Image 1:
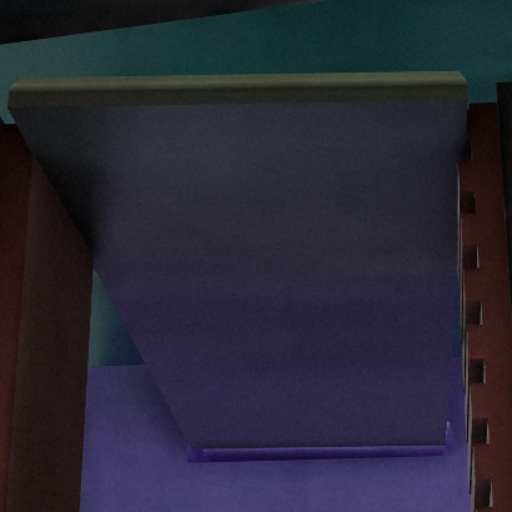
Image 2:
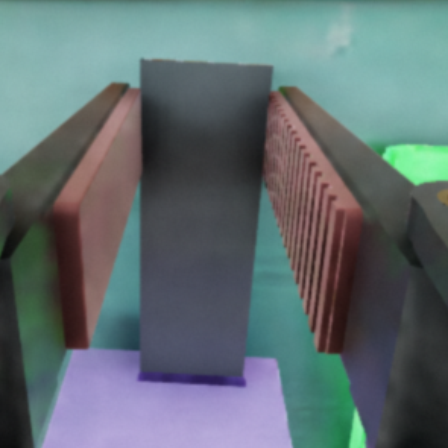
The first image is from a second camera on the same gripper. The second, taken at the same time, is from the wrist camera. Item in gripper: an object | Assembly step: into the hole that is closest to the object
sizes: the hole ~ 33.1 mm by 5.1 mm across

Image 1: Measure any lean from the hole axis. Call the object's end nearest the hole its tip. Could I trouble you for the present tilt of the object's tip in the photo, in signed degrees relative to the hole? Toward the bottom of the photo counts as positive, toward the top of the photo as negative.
+2°
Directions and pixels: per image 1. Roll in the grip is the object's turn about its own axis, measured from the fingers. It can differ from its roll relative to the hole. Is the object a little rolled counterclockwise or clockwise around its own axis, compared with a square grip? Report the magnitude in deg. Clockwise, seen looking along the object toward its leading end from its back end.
Clockwise, 1 degree
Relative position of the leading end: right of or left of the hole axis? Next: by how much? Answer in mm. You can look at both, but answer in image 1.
Left, 0.2 mm
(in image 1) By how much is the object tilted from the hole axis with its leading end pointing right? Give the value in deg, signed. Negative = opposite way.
1
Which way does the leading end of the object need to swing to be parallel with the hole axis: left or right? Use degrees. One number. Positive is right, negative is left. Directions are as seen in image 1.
-1
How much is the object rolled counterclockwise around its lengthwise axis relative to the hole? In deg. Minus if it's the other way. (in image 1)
-1
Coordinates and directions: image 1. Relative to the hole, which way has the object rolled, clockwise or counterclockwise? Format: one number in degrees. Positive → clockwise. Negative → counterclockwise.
1
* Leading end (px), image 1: [318, 435]
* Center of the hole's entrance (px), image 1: [321, 439]
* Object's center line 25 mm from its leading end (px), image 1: [305, 376]
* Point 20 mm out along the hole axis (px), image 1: [315, 400]
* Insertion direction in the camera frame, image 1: [-0.01, 0.38, 0.92]
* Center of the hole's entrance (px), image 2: [191, 377]
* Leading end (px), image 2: [191, 370]
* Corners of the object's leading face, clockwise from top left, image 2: [141, 364], [242, 369], [243, 376], [140, 371]
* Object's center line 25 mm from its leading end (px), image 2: [195, 302]
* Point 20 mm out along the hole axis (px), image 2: [196, 326]
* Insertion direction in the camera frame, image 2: [-0.06, 0.91, 0.42]
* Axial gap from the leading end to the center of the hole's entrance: 3.0 mm
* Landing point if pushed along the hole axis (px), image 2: [191, 378]
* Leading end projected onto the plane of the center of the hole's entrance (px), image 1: [319, 440]
